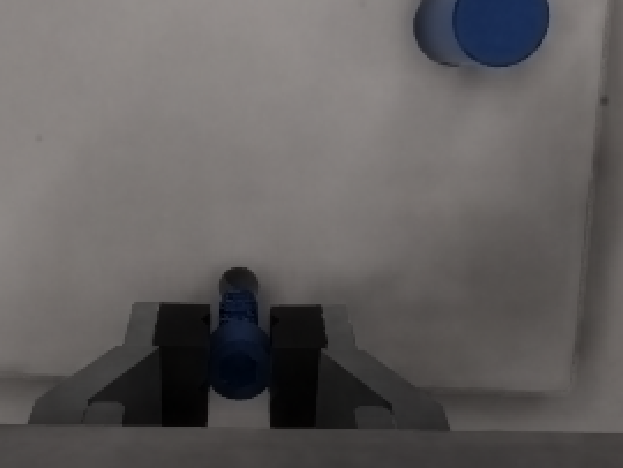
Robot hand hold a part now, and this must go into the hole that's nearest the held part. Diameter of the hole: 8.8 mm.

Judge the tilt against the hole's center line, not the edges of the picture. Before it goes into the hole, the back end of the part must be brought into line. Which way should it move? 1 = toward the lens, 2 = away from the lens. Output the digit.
1
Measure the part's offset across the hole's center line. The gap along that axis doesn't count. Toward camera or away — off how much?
2.1 mm away from the camera.
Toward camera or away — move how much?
2.1 mm toward the camera.
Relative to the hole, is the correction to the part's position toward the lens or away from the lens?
Toward the lens
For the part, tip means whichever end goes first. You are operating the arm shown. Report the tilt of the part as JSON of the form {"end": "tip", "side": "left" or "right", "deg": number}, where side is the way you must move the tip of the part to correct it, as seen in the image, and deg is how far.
{"end": "tip", "side": "right", "deg": 4}
